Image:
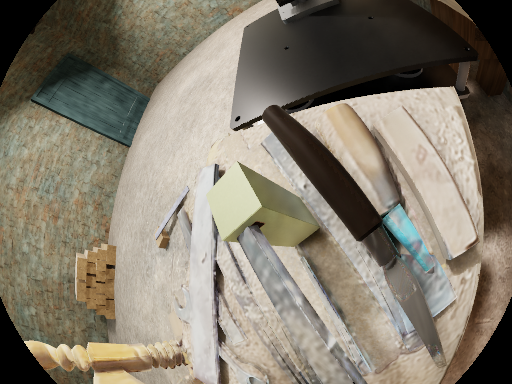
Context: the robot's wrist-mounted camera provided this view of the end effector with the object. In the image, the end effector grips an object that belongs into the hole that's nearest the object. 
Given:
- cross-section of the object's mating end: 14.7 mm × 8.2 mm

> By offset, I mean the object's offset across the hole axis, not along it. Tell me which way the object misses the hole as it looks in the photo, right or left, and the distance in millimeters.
Left, 3.0 millimeters
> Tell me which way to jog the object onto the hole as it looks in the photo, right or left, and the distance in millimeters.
Right, 3.0 millimeters
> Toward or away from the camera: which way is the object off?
Toward the camera
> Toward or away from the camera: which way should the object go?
Away from the camera
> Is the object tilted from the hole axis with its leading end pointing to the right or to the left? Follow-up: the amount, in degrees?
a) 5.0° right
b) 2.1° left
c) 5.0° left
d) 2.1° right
c
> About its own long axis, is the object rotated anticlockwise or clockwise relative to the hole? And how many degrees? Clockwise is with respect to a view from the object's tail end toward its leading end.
Anticlockwise, 15.7°
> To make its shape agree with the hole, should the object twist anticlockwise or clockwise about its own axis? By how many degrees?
Clockwise, 15.7°
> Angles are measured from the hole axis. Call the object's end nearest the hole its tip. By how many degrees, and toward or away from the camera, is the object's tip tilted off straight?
2.3 degrees, toward the camera.
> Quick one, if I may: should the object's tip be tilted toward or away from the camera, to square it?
Away
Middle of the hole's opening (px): (251, 230)
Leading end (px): (246, 230)
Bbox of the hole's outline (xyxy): [238, 221, 265, 237]
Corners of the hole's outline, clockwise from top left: (238, 236), (256, 221), (265, 223), (247, 237)
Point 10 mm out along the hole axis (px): (258, 244)
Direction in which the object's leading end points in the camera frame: [-0.49, -0.70, 0.53]
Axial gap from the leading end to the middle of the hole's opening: 0.7 mm
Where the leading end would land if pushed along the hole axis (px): (245, 230)
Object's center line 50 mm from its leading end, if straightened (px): (285, 310)
